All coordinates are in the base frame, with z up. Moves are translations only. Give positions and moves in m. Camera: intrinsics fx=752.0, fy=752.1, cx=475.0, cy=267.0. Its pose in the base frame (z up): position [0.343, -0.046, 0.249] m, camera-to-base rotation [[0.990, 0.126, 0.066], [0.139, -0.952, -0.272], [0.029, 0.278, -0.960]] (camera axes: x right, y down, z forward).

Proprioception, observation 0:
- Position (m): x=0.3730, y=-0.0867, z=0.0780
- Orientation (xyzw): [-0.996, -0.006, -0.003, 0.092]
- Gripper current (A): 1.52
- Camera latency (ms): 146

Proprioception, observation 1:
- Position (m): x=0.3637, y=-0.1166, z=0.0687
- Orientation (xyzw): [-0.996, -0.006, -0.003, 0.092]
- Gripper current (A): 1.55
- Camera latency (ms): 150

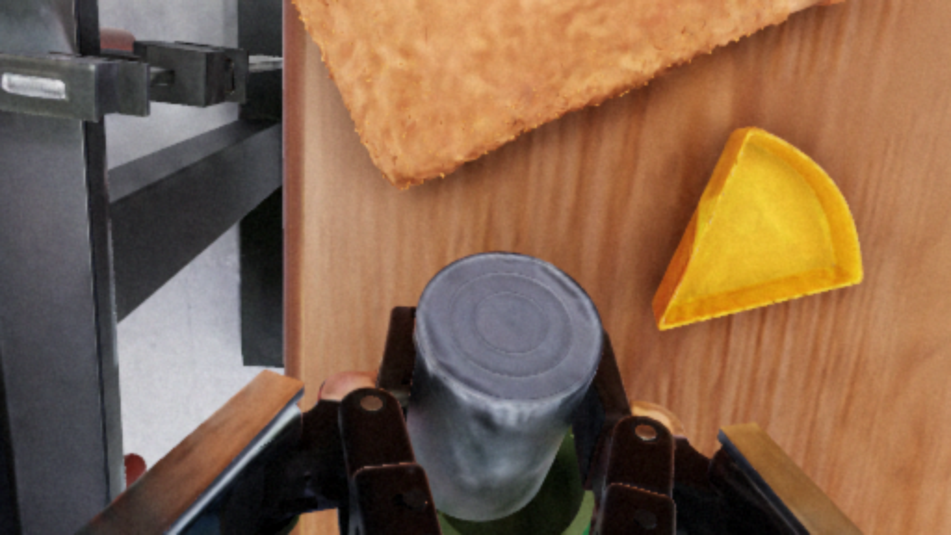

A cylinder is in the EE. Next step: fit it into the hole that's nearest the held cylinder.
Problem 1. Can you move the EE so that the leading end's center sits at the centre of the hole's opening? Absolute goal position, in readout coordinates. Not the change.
x=0.3736, y=-0.1220, z=0.0688

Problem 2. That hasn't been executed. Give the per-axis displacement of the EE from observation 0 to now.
x=-0.0093, y=-0.0299, z=-0.0093

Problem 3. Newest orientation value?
[-0.996, -0.006, -0.003, 0.092]
